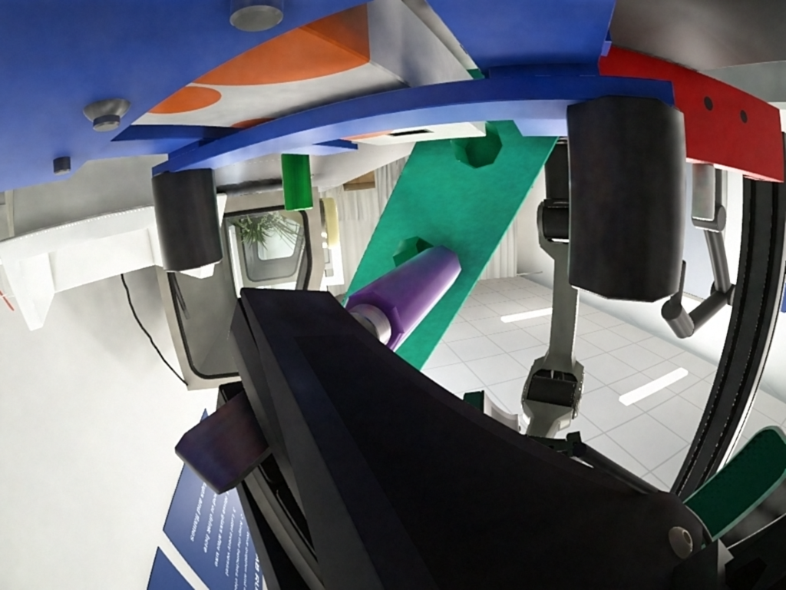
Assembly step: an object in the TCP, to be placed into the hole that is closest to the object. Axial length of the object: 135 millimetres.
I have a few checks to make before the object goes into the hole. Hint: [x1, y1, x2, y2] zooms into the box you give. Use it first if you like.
[380, 160, 550, 330]
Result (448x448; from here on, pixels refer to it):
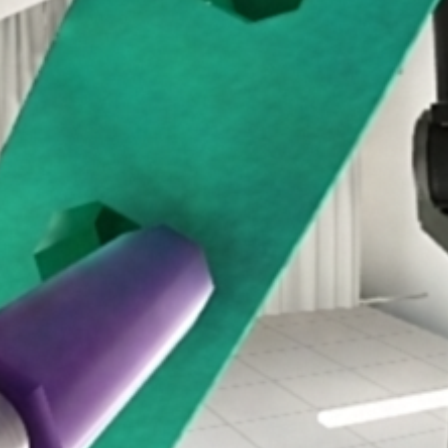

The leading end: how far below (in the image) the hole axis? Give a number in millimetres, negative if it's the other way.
+0.7

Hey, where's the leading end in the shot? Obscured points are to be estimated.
(160, 276)

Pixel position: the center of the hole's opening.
(92, 263)

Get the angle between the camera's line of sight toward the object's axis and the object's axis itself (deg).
19°

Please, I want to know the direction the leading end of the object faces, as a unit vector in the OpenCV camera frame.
[0.38, -0.29, 0.88]

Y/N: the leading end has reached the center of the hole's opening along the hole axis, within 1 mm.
no

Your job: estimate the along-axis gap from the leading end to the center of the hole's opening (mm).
2.8 mm

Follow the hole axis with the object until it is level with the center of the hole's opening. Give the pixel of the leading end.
(164, 273)

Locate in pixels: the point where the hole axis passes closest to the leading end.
(87, 266)
